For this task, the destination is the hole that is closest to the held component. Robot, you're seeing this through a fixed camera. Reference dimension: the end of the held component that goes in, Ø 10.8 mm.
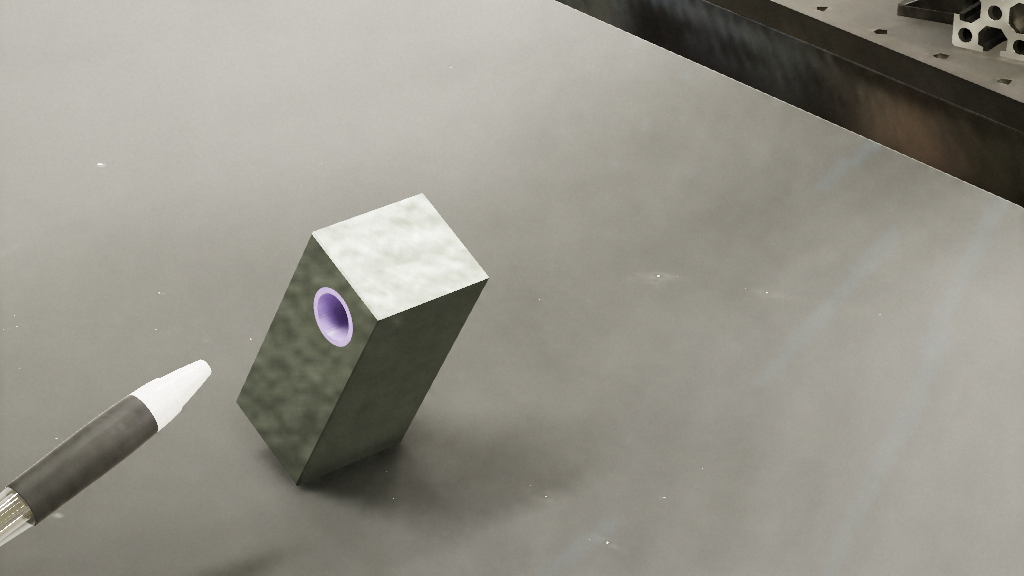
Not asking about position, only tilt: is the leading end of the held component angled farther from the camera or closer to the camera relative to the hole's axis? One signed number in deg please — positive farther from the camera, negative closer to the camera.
-9

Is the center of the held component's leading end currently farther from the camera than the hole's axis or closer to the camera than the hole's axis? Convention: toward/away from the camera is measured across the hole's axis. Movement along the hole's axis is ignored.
Farther
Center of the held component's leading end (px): [205, 366]
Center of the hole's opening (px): [333, 317]
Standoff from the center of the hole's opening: 33.3 mm
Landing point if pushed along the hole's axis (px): [322, 322]
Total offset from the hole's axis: 5.0 mm
